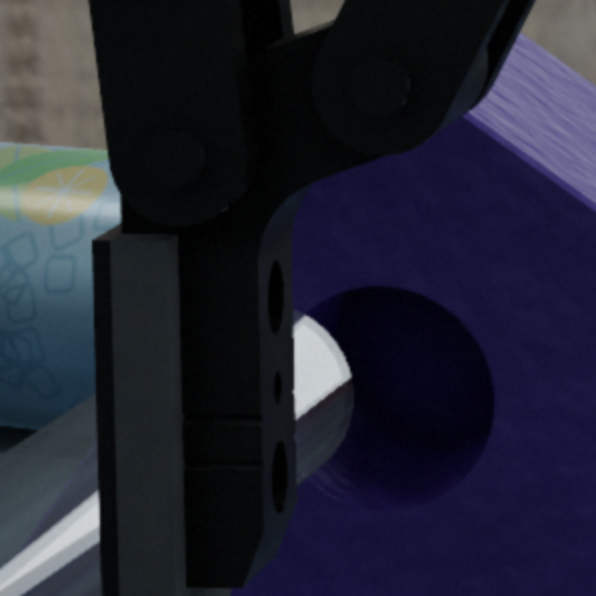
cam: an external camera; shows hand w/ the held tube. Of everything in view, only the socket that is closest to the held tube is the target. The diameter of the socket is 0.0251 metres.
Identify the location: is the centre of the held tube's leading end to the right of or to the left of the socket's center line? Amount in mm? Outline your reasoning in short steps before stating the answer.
Leading end at (264, 393), socket at (381, 399)
Gap along the axis ≈ 13.4 mm
Pushed straight in, it lands at (290, 370)
Its miss has a component of 91.5 px left
Scale that way ≈ 8.95 px/mm
Offset = 91.5 / 8.95 = 10.2 mm
Answer: left, 10.2 mm
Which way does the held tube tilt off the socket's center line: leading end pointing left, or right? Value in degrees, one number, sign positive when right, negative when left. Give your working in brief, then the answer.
Leading end at (264, 393)
50 mm back along its center line: (155, 474)
If it were straight, that would be at (158, 488)
The difference has a component of 3.0 px left
At about 9.95 px/mm, that's 3.0 / 9.95 = 0.3 mm
Its back end leans asin(0.3 / 50) = 0° that way
Answer: 0
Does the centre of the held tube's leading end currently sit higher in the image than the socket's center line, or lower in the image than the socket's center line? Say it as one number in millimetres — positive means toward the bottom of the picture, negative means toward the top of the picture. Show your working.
Leading end at (264, 393), socket at (381, 399)
Gap along the axis ≈ 13.4 mm
Pushed straight in, it lands at (290, 370)
Its miss has a component of 25.2 px toward the top of the picture
Scale that way ≈ 8.96 px/mm
Offset = 25.2 / 8.96 = 2.8 mm
Answer: -2.8
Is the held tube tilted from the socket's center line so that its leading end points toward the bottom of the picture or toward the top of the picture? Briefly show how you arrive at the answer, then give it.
Leading end at (264, 393)
50 mm back along its center line: (155, 474)
If it were straight, that would be at (158, 488)
The difference has a component of 14.1 px toward the top of the picture
At about 9.99 px/mm, that's 14.1 / 9.99 = 1.4 mm
Its back end leans asin(1.4 / 50) = 2° that way, so its leading end points toward the bottom of the picture
Answer: down
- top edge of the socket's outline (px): (381, 286)
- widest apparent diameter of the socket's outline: 229 px
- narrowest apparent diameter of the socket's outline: 219 px
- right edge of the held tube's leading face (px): (354, 396)
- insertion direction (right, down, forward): [0.19, -0.16, 0.97]
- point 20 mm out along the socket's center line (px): (346, 434)
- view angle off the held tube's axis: 15°
